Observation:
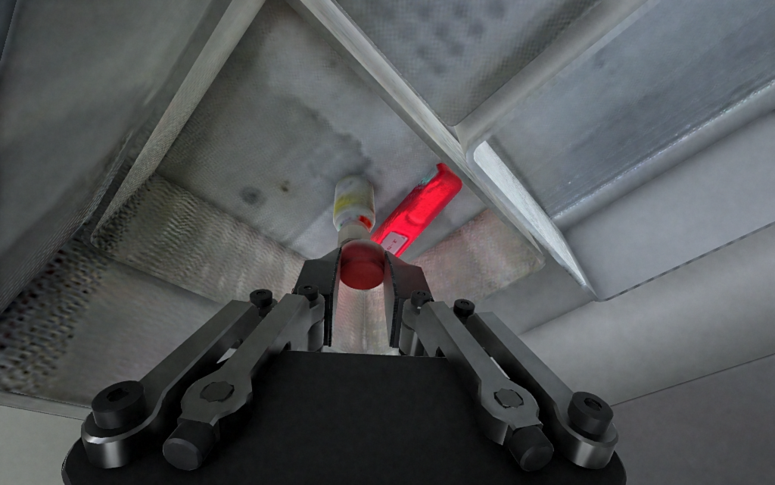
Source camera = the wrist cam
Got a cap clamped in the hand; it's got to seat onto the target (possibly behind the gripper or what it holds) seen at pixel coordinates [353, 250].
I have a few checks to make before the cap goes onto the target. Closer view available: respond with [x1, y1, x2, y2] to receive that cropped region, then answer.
[300, 200, 400, 300]
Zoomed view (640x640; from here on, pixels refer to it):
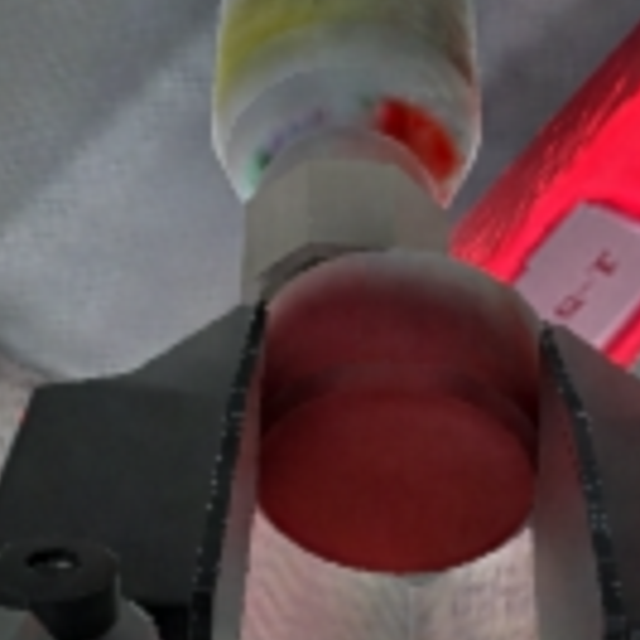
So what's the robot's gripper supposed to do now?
Swing the cap's back end 4° right, pivoting on its leading end. Move the cap 4.7 mm left and 3.5 mm away from the camera. Then push it straight on.
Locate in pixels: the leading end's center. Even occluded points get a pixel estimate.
(404, 354)
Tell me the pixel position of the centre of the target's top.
(344, 321)
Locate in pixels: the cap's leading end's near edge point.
(405, 243)
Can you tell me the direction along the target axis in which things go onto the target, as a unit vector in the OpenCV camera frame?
[-0.07, -0.69, 0.72]
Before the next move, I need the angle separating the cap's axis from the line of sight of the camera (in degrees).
46
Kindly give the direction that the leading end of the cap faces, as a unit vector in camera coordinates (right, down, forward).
[0.01, -0.69, 0.73]
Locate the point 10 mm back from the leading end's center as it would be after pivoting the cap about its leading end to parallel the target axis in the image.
(406, 453)
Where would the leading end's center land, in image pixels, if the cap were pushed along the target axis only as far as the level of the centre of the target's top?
(402, 288)
